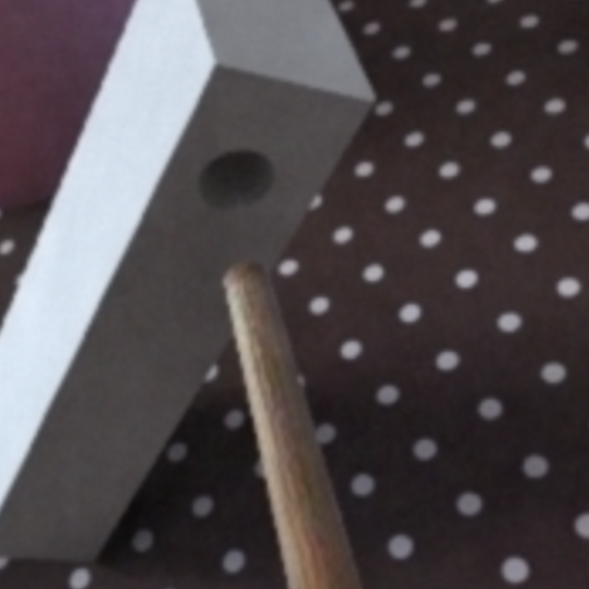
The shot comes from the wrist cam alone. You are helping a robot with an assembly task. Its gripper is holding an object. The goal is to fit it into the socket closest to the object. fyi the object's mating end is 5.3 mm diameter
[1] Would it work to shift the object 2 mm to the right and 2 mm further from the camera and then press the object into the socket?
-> Yes. It's already straight, so go ahead.

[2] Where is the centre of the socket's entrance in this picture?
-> x=236, y=180

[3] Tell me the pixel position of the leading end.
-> x=245, y=274

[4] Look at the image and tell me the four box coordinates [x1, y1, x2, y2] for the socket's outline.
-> [197, 150, 274, 209]

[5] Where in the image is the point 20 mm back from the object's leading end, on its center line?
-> x=285, y=428

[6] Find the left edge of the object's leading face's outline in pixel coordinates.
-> x=224, y=280

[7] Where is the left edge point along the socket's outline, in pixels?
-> x=198, y=191

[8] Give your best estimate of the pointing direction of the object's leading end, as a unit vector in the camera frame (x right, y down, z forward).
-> [-0.17, -0.69, 0.71]

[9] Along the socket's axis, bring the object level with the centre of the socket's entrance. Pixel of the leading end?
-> x=216, y=174
